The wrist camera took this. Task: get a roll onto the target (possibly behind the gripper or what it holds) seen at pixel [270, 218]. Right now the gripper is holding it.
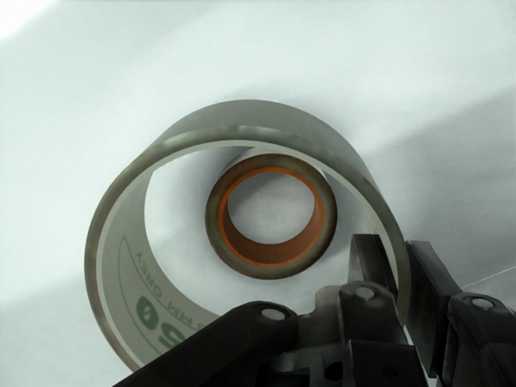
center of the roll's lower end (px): [255, 224]
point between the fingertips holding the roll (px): [386, 268]
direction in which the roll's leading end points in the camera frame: [0.05, -0.29, 0.95]
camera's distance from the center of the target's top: 20.5 cm
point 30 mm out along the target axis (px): [270, 243]
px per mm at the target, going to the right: 2.8
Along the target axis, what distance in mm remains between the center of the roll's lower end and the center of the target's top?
Unclear from nearly end-on: about 6 to 27 mm. A look from the side would settle it.
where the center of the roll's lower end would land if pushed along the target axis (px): [255, 217]
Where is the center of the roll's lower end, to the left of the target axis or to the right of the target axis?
left
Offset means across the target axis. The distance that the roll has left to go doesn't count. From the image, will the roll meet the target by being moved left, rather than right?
No
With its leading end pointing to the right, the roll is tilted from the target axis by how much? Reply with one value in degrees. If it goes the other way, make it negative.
1
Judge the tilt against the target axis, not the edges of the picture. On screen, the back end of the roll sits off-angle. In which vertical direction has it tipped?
Down
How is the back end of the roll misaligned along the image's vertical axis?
Tilted down
